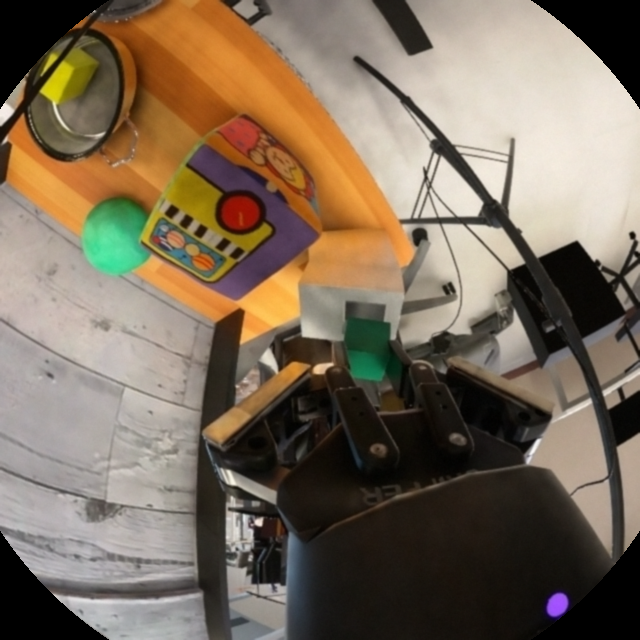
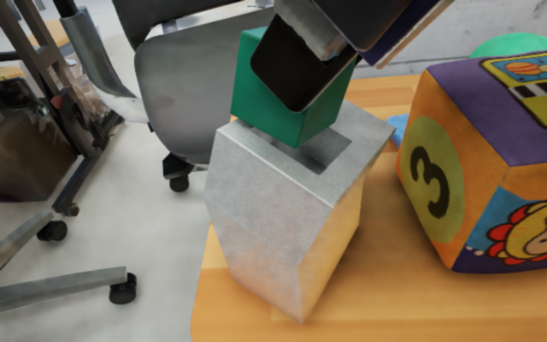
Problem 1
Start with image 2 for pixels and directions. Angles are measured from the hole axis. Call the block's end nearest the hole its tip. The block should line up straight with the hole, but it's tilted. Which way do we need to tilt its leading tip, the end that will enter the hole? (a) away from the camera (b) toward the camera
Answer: a

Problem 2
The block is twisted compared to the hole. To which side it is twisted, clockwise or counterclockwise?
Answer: Clockwise

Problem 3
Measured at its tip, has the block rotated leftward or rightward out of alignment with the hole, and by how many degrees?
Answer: Rightward, 5.9°

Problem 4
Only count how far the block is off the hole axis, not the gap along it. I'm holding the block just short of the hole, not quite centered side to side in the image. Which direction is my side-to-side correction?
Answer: Rightward.

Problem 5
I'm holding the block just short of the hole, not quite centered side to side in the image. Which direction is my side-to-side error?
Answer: Leftward.
